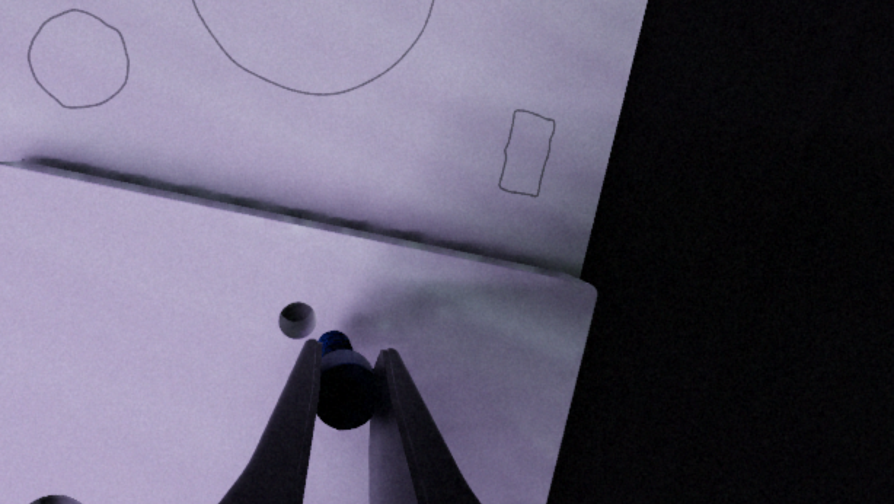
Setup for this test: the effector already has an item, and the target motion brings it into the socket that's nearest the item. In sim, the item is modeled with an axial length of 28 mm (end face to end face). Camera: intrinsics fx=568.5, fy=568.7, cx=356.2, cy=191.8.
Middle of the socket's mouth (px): (297, 320)
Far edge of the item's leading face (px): (336, 363)
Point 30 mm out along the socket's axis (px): (304, 368)
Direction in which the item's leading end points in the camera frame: [-0.13, -0.05, 0.99]
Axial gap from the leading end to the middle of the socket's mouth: 9.3 mm
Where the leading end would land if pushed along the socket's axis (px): (329, 333)
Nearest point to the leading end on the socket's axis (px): (299, 333)

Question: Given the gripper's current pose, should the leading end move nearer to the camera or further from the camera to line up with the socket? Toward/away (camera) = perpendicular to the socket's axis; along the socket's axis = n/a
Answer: Nearer

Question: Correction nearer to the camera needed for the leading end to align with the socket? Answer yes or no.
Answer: Yes

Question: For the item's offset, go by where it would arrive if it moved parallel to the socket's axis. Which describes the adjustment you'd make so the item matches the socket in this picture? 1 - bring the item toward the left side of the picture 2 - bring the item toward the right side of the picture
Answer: 1

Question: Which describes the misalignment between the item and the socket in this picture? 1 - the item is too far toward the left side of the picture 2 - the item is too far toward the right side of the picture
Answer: 2

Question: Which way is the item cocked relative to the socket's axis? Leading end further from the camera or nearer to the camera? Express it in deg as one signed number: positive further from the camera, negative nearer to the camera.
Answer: +2

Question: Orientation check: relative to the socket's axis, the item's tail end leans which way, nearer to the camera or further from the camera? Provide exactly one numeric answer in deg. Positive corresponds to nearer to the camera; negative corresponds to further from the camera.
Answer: +2
